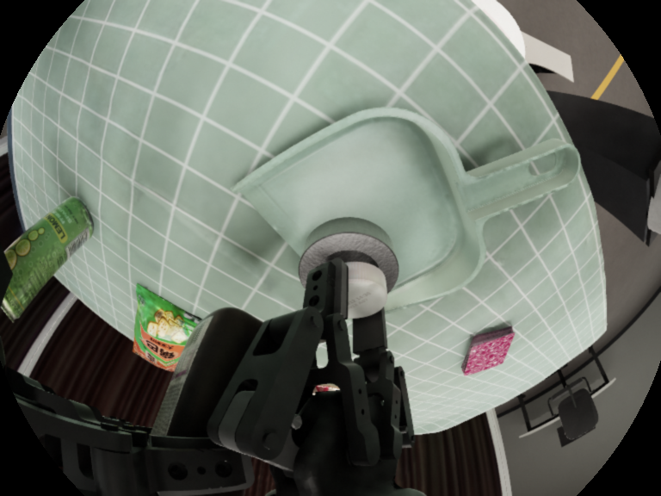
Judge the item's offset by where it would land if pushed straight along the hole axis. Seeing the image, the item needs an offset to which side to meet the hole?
The left
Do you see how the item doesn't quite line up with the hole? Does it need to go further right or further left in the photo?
It needs to go further left.
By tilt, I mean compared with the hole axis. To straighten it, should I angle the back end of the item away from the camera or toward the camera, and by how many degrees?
Toward the camera, 8 degrees
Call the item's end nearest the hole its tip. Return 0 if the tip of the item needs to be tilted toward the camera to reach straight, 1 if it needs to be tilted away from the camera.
1
